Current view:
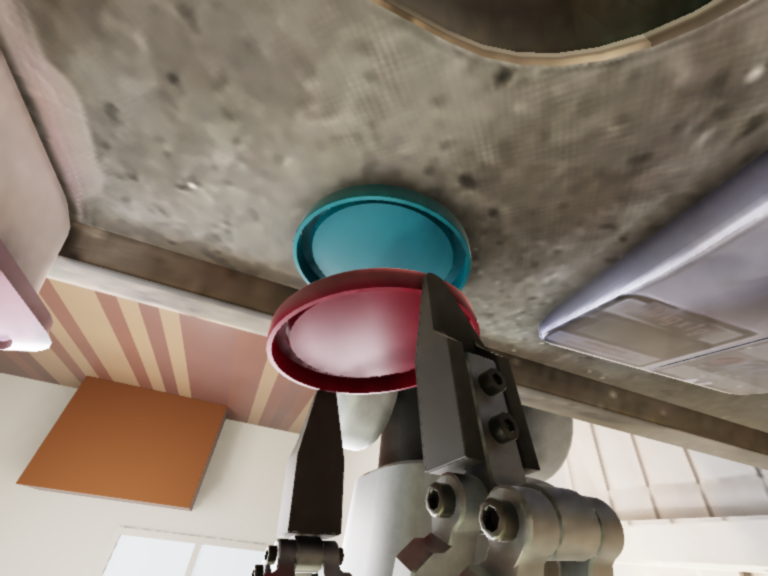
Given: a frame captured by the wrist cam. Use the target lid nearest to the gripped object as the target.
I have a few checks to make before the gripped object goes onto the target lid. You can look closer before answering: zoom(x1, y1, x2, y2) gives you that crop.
zoom(200, 110, 570, 480)
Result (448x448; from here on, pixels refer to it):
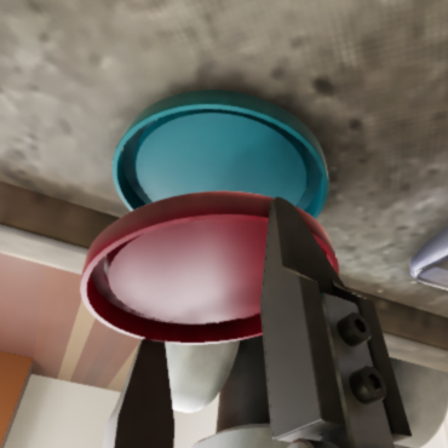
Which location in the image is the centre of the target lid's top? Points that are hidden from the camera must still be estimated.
[218, 191]
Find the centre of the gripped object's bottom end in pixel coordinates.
[210, 270]
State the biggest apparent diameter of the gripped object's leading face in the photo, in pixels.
246
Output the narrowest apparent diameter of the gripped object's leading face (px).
133
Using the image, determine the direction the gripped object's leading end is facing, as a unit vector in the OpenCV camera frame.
[-0.09, -0.78, 0.62]
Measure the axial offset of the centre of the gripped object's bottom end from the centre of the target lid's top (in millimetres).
33.5
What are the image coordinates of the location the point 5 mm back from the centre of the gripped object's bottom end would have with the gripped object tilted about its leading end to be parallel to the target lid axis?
[208, 283]
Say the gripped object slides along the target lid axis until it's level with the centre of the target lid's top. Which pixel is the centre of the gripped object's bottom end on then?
[220, 194]
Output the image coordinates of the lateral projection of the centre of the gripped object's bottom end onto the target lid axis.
[208, 267]
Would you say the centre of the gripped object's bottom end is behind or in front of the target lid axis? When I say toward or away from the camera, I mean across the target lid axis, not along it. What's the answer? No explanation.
behind
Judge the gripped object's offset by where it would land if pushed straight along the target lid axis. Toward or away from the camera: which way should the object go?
Toward the camera
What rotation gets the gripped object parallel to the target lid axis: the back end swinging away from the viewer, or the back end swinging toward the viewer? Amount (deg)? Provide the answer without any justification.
2.2° away
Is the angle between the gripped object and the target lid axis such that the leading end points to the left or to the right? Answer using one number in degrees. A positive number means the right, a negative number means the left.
-10.7
